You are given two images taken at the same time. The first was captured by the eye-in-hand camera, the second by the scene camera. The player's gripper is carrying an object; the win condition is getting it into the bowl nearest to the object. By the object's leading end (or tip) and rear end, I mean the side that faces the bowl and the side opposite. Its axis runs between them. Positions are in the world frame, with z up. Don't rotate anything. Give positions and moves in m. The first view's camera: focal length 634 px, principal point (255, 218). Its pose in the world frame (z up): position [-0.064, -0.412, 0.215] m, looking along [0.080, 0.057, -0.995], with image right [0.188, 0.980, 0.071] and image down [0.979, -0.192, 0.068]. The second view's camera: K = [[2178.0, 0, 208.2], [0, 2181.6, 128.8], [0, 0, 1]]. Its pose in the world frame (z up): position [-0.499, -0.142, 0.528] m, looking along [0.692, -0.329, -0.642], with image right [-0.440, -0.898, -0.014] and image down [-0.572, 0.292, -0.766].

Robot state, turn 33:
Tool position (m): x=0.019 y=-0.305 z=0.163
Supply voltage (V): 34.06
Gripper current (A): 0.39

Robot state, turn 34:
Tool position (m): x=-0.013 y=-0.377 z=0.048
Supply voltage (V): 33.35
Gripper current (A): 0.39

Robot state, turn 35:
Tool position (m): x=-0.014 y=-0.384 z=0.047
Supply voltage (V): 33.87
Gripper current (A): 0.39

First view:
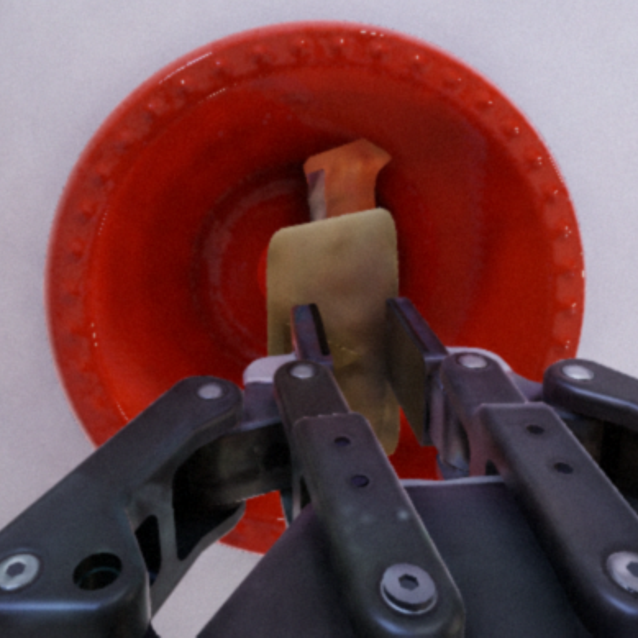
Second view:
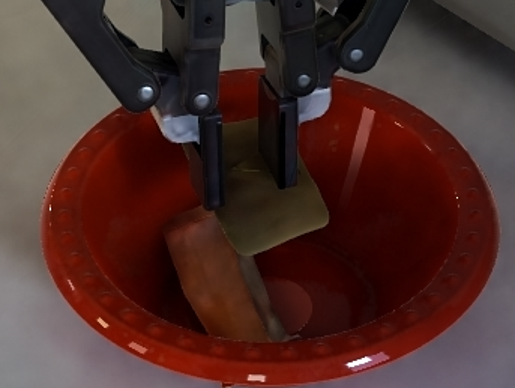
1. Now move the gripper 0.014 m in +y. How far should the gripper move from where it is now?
x=0.000 y=0.014 z=0.000

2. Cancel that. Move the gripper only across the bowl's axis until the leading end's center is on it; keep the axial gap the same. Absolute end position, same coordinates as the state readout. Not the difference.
x=-0.024 y=-0.384 z=0.047

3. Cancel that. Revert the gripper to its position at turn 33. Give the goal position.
x=0.019 y=-0.305 z=0.163
